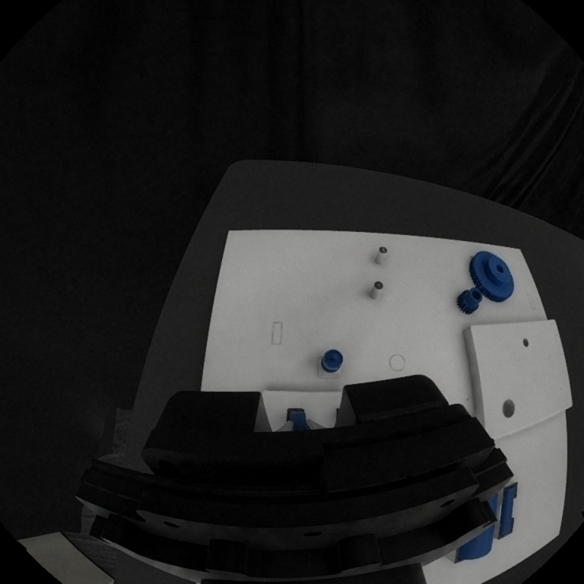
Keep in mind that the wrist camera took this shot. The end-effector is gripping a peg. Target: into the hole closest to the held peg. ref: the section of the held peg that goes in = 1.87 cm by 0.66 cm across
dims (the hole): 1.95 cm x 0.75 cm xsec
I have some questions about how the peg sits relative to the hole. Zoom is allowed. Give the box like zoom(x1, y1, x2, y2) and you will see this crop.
zoom(260, 380, 360, 480)
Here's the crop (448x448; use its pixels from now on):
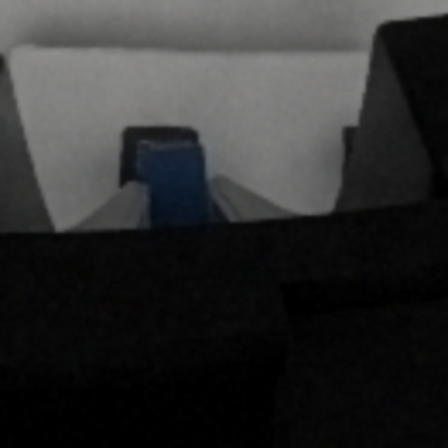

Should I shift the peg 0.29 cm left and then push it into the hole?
No. Tilt the peg's back end 15° up in the image, pivoting on its leading end. Twist it 8° clockwise, as seen from its back end. Then make that move, and push it straight in.

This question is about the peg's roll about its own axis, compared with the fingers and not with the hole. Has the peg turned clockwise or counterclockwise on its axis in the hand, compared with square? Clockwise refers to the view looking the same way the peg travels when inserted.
counterclockwise
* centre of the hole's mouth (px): (158, 201)
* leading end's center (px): (176, 198)
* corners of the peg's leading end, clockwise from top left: (148, 144), (191, 139), (204, 250), (162, 255)
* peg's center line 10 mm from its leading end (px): (178, 215)
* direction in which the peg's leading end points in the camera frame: [0.00, 0.25, 0.97]
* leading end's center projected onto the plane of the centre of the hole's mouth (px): (176, 198)
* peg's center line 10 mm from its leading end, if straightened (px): (177, 199)
